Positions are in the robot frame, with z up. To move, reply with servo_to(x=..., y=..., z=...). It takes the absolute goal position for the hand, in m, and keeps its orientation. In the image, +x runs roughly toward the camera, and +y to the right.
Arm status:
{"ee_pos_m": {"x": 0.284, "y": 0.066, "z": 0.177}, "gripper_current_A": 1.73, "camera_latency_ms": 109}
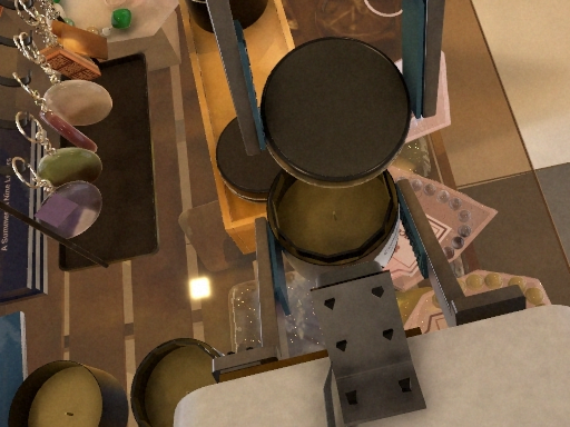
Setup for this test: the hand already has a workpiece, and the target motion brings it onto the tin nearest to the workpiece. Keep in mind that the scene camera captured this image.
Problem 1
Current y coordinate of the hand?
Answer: 0.066
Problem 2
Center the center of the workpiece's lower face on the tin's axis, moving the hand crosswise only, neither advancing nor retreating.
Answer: servo_to(x=0.311, y=0.056, z=0.177)
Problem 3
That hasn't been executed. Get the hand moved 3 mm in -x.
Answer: servo_to(x=0.281, y=0.066, z=0.177)
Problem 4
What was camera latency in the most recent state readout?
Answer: 109 ms
